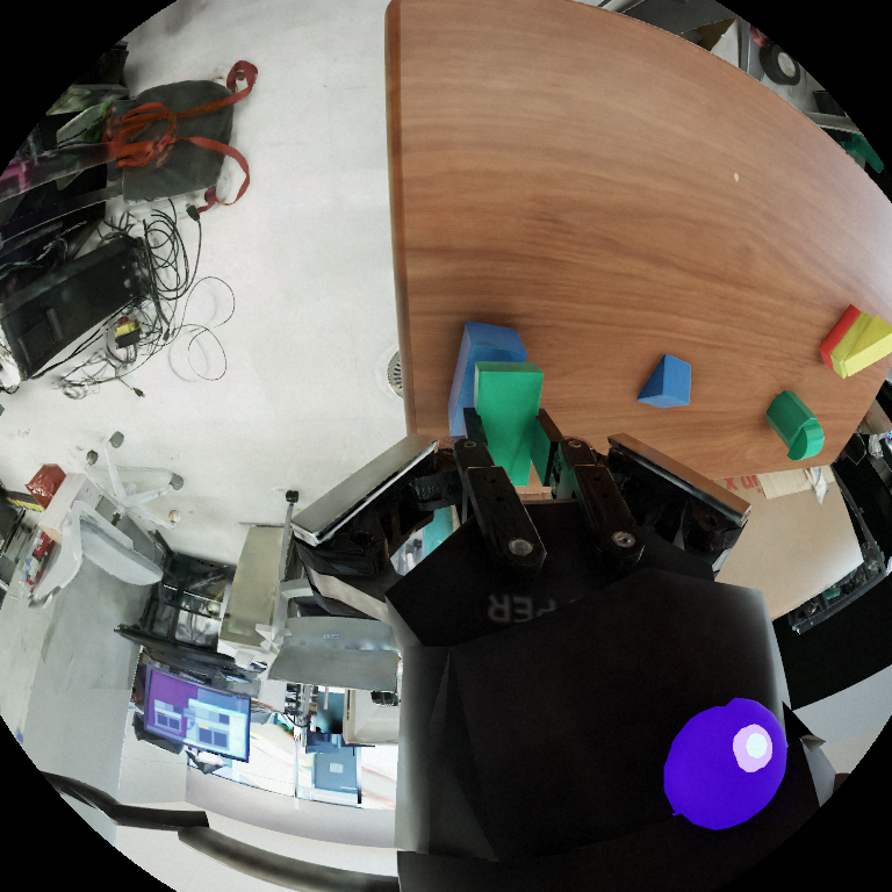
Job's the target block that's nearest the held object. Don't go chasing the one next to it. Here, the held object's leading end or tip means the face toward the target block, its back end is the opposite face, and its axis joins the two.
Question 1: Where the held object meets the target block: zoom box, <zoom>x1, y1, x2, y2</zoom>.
<zoom>410, 290, 620, 500</zoom>
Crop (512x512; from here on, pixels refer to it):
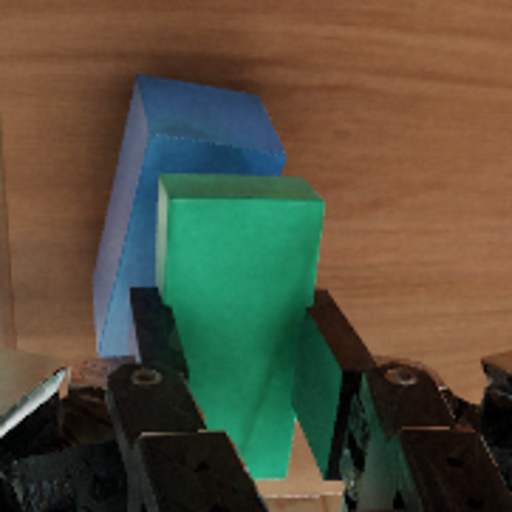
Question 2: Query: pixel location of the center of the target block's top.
(185, 263)
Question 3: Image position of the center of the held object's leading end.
(221, 317)
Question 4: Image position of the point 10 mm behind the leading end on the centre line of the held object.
(229, 340)
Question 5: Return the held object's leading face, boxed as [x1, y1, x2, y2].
[146, 172, 304, 442]
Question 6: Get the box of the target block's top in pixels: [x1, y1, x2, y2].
[95, 131, 289, 369]
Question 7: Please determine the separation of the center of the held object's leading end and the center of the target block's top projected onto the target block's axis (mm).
18.9 mm
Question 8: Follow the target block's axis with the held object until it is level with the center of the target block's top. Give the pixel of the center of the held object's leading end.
(208, 262)
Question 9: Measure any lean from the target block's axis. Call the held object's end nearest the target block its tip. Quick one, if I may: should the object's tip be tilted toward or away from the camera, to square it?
Toward
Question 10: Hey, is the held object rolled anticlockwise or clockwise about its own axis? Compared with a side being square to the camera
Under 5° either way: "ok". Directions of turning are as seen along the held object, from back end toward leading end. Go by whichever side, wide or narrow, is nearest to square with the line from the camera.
clockwise
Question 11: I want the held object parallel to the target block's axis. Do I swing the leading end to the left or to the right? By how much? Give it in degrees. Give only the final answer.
right, 3°
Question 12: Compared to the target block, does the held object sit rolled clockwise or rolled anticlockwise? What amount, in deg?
anticlockwise, 9°
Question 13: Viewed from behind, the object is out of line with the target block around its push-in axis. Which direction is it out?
Counterclockwise
